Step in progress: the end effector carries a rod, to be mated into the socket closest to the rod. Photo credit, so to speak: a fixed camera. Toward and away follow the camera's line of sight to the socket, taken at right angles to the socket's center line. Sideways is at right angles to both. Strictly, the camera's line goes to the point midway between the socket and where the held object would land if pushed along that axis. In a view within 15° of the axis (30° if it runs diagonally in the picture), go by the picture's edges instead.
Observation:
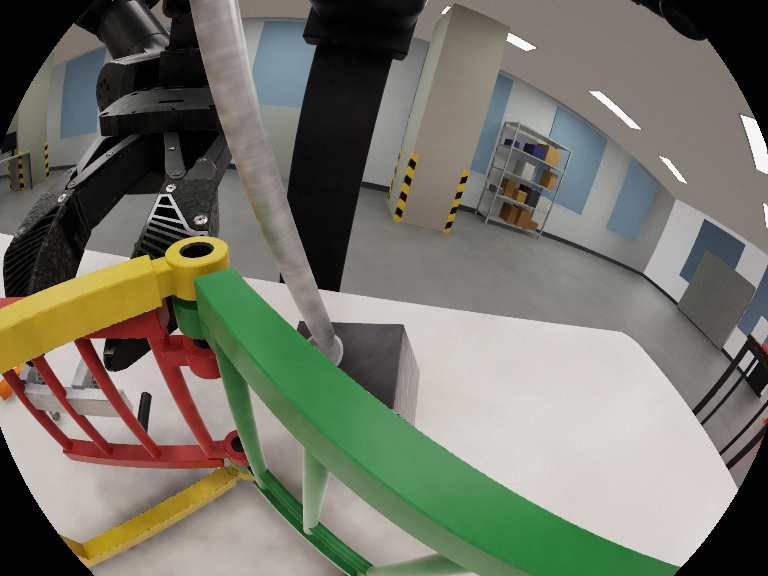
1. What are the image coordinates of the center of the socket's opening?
(321, 352)
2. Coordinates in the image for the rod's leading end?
(328, 343)
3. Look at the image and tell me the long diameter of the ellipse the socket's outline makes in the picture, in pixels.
41 px
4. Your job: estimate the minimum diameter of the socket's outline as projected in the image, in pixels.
35 px
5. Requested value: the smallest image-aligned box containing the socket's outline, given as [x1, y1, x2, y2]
[302, 334, 340, 372]
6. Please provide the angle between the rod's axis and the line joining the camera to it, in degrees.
32°
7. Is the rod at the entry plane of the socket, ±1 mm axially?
Yes
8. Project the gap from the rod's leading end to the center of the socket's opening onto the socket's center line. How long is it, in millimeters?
1 mm
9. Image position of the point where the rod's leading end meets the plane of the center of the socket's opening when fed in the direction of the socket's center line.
(329, 344)
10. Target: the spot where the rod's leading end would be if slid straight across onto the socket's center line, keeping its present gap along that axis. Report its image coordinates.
(319, 351)
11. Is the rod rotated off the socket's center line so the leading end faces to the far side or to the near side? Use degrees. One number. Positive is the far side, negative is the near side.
3
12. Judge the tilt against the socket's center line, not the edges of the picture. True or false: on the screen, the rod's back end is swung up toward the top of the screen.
True
